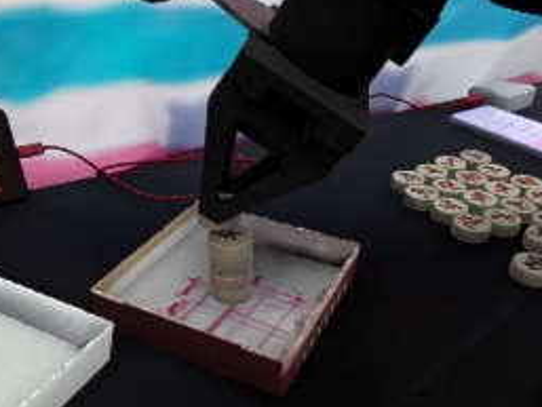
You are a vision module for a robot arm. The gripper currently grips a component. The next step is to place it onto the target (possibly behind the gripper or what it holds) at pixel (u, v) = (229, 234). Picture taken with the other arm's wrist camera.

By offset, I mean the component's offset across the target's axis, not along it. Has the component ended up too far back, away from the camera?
Yes

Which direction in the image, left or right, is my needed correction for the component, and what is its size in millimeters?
Right, 6.2 mm

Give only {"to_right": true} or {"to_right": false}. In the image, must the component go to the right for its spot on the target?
{"to_right": true}

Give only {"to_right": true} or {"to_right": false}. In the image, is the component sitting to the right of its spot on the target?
{"to_right": false}
